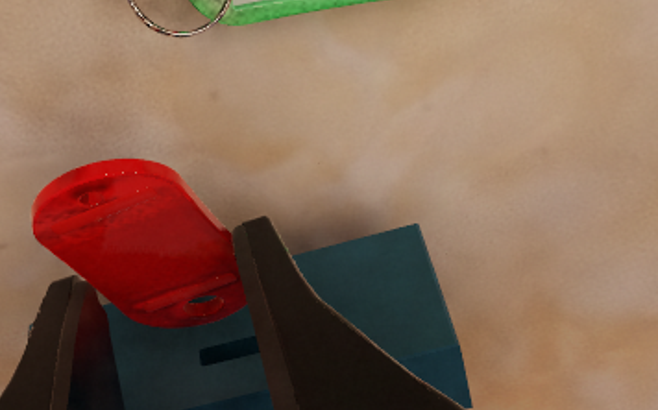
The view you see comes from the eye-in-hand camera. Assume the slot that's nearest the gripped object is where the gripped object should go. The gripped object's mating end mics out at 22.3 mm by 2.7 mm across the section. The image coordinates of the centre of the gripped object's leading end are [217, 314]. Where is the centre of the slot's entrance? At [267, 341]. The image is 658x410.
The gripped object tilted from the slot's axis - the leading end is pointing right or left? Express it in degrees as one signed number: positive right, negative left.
12
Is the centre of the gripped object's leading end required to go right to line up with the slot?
yes
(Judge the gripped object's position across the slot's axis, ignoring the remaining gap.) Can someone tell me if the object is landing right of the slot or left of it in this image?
It's landing left of it.
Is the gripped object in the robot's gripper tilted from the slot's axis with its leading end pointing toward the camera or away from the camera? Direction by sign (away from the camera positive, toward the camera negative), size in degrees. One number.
16
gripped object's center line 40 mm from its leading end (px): [106, 206]
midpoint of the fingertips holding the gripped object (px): [187, 325]
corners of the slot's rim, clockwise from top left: [199, 349], [333, 315], [337, 333], [200, 367]
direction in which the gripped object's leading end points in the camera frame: [0.42, 0.43, 0.80]
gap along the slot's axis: 9.4 mm
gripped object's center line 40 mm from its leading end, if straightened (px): [142, 129]
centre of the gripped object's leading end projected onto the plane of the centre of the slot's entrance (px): [232, 350]
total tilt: 20 deg
